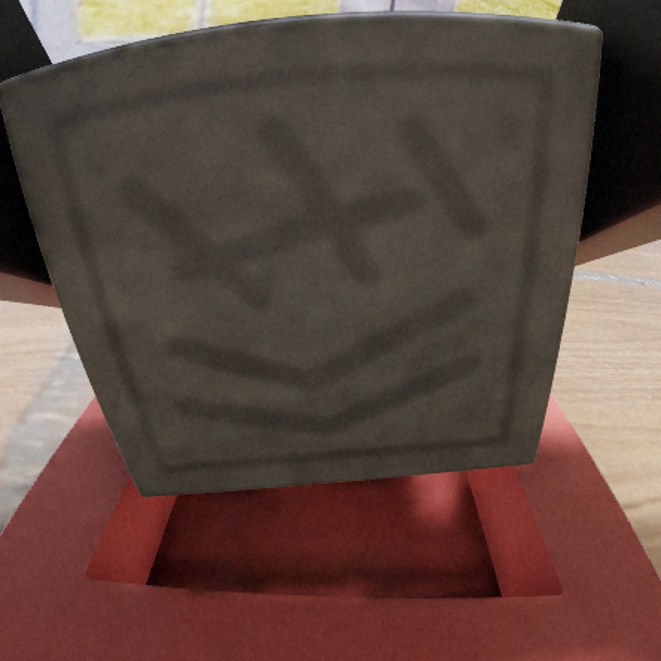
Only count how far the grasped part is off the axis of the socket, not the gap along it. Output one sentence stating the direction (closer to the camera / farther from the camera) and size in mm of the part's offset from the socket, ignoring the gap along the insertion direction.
The part is 11.3 mm farther from the camera.
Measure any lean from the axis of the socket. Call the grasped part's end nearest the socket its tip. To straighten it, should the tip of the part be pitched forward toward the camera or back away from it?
The tip should be pitched forward toward the camera.
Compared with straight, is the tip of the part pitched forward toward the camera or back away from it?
The tip is pitched back away from the camera.
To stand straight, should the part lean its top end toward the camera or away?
away
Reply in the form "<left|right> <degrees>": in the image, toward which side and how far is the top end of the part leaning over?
left 7
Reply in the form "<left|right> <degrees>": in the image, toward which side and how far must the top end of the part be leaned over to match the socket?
right 7
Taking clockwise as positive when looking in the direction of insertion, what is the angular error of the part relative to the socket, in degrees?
-3°
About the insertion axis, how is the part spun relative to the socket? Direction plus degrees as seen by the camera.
CCW 3°
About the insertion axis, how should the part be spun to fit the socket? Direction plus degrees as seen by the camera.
CW 3°
